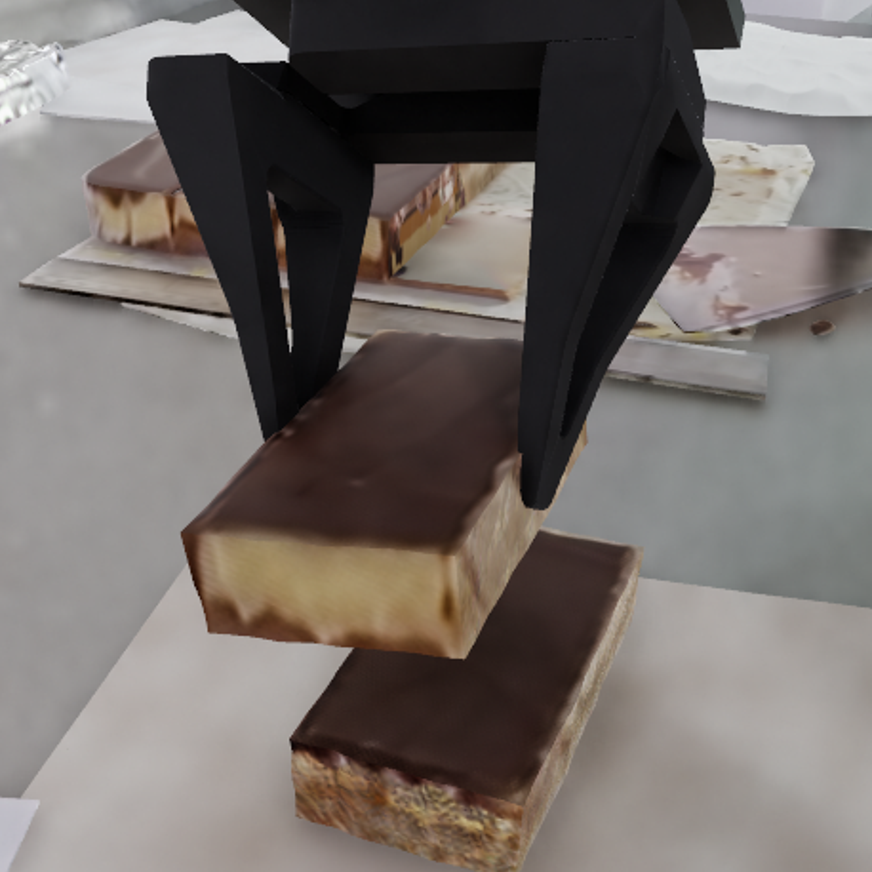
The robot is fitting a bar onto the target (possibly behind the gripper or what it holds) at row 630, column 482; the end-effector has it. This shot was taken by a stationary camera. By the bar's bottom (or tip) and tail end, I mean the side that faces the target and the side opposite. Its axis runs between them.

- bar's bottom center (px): (415, 526)
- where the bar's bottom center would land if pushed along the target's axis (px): (414, 624)
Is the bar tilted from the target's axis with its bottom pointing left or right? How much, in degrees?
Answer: right, 7°
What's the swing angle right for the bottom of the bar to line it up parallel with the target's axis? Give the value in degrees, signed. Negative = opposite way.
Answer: -7
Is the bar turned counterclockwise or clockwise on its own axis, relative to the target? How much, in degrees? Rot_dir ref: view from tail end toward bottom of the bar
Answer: 0°
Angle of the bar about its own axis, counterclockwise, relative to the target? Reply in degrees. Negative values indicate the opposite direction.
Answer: 0
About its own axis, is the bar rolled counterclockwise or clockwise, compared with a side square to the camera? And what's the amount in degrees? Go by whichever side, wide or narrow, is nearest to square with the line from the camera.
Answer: clockwise, 25°
